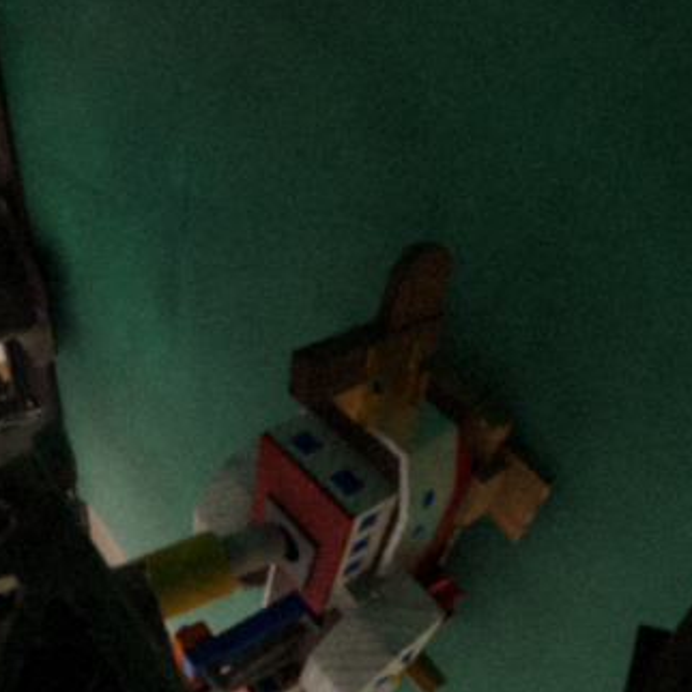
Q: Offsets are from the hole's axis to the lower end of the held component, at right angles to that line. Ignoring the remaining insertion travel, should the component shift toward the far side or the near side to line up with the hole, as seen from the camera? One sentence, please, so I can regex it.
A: It should shift toward the far side.

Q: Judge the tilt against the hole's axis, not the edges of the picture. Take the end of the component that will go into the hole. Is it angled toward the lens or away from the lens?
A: Toward the lens

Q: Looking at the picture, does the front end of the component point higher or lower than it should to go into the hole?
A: lower

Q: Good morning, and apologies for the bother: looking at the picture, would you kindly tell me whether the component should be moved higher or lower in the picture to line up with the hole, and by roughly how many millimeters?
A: Lower, by 3 mm

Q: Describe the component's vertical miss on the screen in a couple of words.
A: Too far up

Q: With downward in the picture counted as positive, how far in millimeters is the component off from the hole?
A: -3 mm
